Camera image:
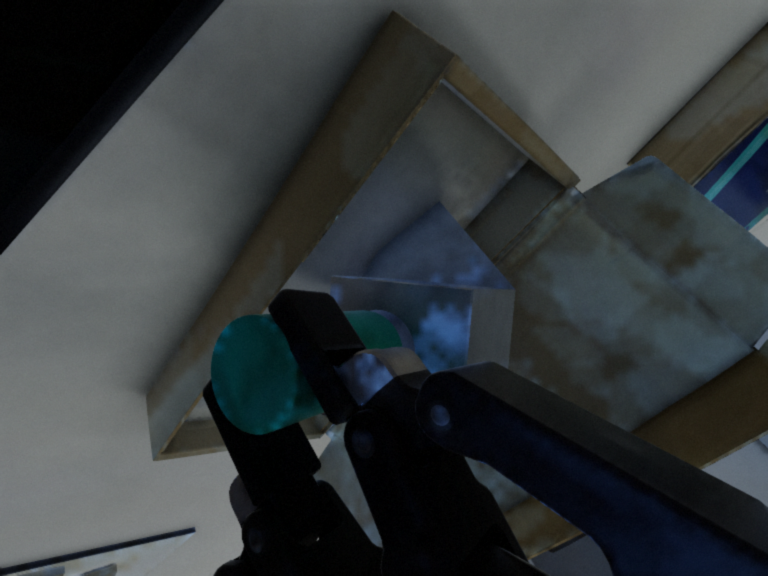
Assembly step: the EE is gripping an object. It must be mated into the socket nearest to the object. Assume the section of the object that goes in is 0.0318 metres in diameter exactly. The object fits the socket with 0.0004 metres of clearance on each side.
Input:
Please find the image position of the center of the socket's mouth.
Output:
(379, 349)
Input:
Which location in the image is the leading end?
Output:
(366, 350)
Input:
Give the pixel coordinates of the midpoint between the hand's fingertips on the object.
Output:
(264, 337)
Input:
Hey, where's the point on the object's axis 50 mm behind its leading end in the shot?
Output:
(276, 370)
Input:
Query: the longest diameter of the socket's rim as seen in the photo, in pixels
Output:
82 px
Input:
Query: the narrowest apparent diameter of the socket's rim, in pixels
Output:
67 px
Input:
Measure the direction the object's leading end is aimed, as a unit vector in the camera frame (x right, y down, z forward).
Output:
[0.47, 0.02, 0.88]
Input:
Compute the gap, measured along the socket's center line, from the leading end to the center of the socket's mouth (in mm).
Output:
8.1 mm
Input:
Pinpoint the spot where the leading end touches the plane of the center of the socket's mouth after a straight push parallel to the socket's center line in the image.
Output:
(377, 348)
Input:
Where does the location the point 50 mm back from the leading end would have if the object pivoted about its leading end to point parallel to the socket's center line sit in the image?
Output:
(267, 371)
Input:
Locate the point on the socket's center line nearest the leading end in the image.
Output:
(367, 352)
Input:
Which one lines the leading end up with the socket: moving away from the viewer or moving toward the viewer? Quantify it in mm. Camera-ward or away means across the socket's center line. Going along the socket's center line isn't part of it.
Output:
Toward, 0.4 mm
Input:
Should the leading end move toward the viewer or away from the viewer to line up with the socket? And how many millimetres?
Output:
Toward, 0.4 mm
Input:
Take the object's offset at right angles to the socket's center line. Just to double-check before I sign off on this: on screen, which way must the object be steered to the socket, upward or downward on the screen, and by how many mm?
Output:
Downward, 0.7 mm
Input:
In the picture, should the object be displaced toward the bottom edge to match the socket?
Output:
Yes
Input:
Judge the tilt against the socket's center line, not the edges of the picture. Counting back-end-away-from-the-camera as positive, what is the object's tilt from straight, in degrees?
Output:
-4 degrees
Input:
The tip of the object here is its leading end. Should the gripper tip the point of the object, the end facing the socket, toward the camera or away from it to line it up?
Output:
Toward the camera
